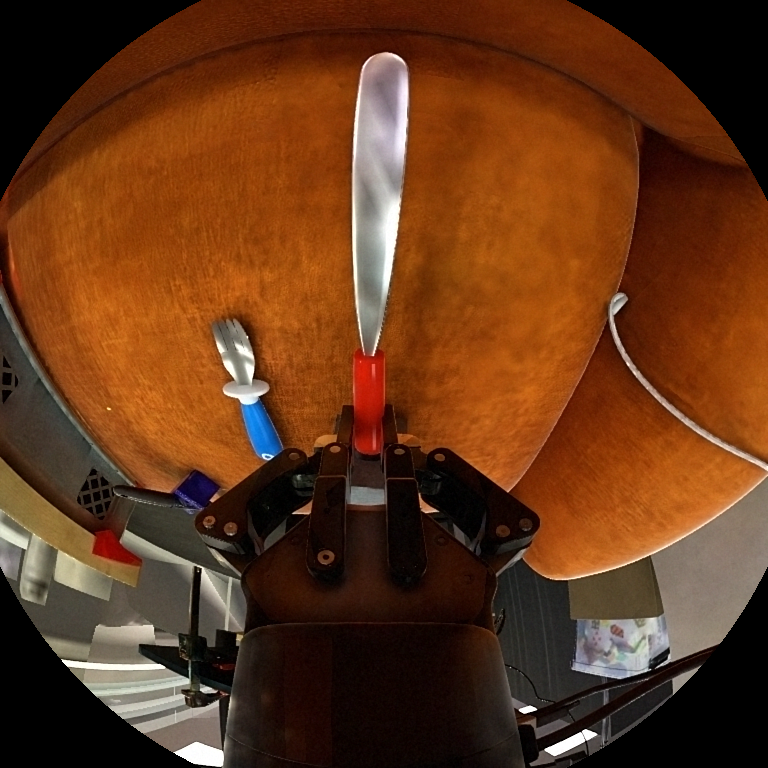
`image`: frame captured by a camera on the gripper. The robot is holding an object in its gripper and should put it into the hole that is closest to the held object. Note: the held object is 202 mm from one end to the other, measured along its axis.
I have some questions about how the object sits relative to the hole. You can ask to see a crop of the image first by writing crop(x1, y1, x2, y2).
crop(310, 370, 420, 480)
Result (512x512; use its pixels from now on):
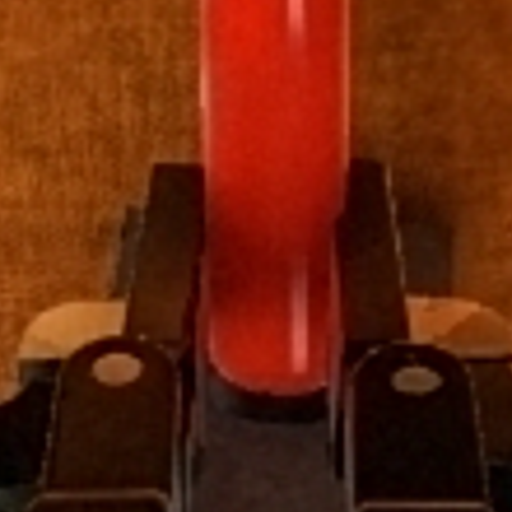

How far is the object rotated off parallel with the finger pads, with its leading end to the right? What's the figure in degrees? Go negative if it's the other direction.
0

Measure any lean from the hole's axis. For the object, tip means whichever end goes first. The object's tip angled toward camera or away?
toward

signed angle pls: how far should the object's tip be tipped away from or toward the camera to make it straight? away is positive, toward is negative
+2°
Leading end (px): (276, 378)
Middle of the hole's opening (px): (277, 387)
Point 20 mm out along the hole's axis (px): (275, 310)
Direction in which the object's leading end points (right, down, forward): [-0.04, 0.72, 0.69]
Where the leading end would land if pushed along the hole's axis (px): (276, 386)
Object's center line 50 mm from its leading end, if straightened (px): (271, 148)
